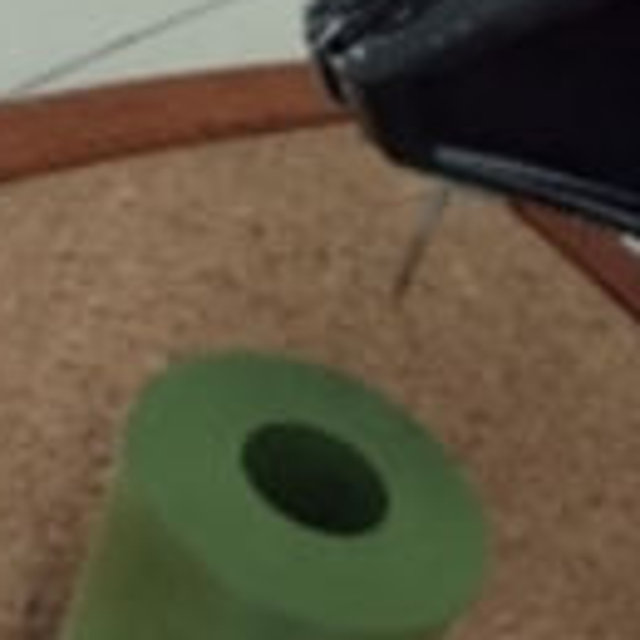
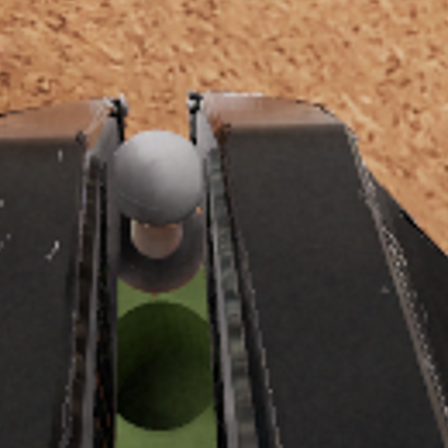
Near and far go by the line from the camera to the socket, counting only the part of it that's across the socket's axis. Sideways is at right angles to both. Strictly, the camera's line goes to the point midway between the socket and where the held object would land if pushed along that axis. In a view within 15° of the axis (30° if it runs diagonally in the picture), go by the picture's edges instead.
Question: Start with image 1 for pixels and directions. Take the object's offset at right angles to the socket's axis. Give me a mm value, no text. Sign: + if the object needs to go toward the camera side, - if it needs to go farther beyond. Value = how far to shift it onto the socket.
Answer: 1

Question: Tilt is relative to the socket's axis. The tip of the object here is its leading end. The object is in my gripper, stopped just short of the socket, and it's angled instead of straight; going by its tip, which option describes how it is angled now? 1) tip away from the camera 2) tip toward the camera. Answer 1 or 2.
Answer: 2

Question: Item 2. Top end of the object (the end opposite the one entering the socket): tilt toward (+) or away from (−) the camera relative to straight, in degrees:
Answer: -6°
